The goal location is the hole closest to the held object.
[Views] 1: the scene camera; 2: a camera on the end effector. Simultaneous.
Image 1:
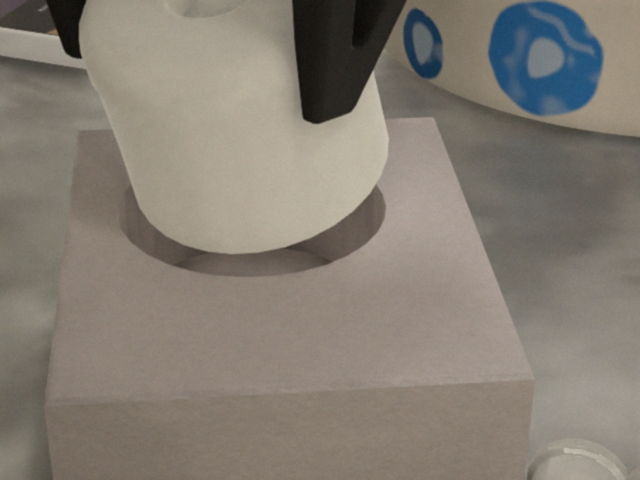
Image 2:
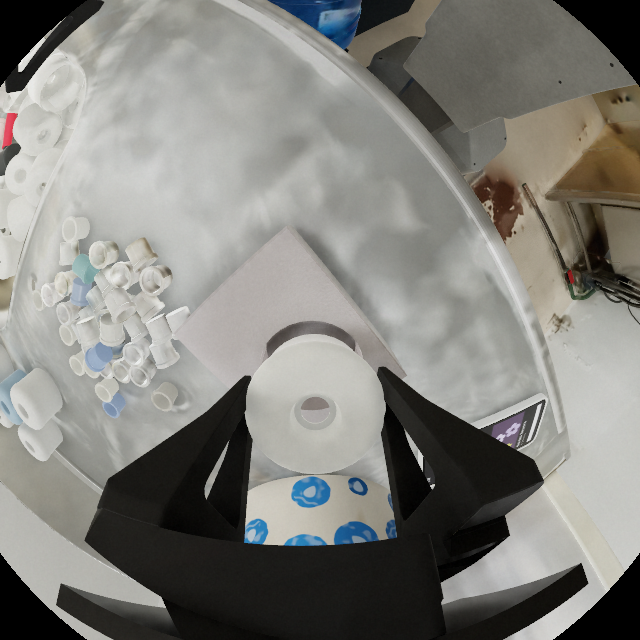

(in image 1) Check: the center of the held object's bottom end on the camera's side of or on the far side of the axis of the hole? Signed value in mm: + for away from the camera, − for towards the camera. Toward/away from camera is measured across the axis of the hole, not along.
+4.5
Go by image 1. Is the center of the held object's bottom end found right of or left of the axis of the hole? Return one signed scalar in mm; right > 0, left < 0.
+2.0
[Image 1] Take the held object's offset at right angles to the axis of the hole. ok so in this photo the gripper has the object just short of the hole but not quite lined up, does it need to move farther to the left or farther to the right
farther to the left
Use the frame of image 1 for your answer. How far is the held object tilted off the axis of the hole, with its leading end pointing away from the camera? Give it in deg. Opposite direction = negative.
+16
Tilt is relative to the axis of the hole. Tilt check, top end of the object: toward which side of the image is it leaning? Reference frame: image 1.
Left
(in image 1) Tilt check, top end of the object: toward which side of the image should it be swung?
Right
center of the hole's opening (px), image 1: (252, 205)
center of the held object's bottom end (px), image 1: (259, 156)
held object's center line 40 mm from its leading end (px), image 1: (220, 14)
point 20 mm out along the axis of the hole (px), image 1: (250, 124)
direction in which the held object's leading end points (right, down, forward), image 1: [0.17, 0.67, 0.72]
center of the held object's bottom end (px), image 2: (314, 386)
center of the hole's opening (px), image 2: (311, 369)
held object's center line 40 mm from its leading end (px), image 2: (315, 412)
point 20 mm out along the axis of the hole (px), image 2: (312, 390)
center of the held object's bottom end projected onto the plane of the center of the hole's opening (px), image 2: (313, 376)
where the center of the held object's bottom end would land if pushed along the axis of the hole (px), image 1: (260, 195)
